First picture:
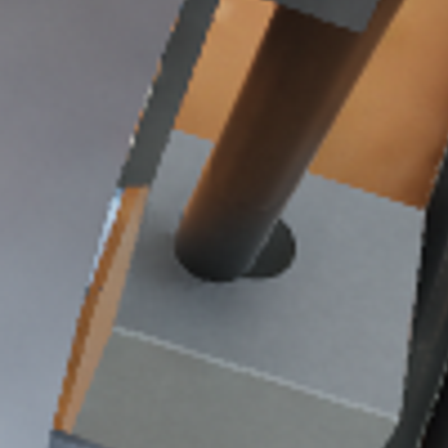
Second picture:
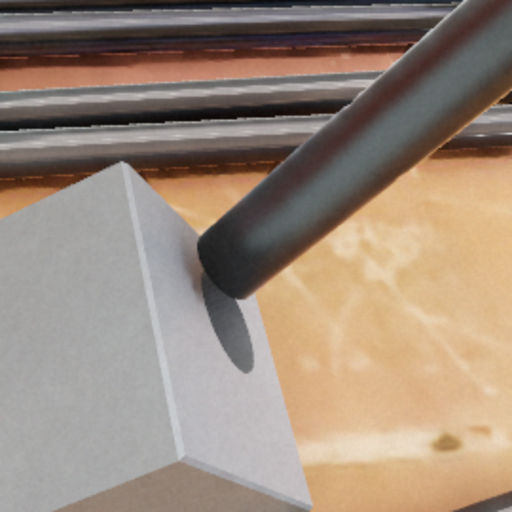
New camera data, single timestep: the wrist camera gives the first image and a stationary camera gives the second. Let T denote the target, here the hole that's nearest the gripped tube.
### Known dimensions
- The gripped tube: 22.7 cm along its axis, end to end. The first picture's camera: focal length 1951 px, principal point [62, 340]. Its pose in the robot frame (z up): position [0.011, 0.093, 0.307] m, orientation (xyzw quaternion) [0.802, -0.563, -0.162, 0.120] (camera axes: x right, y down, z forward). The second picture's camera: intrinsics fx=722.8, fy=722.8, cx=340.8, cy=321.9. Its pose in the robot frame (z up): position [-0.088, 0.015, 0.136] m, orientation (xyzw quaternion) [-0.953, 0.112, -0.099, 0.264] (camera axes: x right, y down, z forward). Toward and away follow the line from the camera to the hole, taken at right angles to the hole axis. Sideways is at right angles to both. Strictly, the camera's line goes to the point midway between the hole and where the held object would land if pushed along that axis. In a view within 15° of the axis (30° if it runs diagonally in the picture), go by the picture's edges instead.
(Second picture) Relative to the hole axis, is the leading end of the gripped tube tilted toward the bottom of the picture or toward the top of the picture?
Down

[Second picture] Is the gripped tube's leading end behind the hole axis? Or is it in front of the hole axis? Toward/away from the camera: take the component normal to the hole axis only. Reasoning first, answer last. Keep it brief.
The second picture: leading end at [226, 265], hole at [228, 319]
The first picture: leading end at [214, 247], hole at [238, 235]
Let g be the gap along the axis, d the offset away from the second picture's camera, and s the offset downward in the second picture
s ≈ -7.3 mm
In the second picture it looks 2.7 mm out along the axis: 0.96 g + 0.29 d + 0.01 s = 2.7
In the first picture it looks -2.3 mm across the axis (right is positive): -0.66 d + 0.75 s = -2.3
Solving: g = 4.3 mm, d = -4.8 mm
=> In front

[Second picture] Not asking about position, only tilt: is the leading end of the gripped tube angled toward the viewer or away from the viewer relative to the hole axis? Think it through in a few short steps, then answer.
If it were straight, the gripped tube would be seen about 75° from end-on
It's seen about 58° from end-on
Its rear end leans 75 - 58 = 17° toward the viewer, so its leading end points away from the viewer
=> Away
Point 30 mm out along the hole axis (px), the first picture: [305, 86]
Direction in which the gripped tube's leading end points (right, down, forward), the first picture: [-0.10, 0.30, 0.95]
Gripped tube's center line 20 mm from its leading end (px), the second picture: [328, 179]
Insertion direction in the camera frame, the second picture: [-0.91, 0.38, 0.15]
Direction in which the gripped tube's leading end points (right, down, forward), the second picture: [-0.73, 0.51, 0.46]
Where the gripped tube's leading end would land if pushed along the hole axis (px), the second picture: [198, 277]
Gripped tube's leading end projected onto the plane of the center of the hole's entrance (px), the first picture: [205, 268]
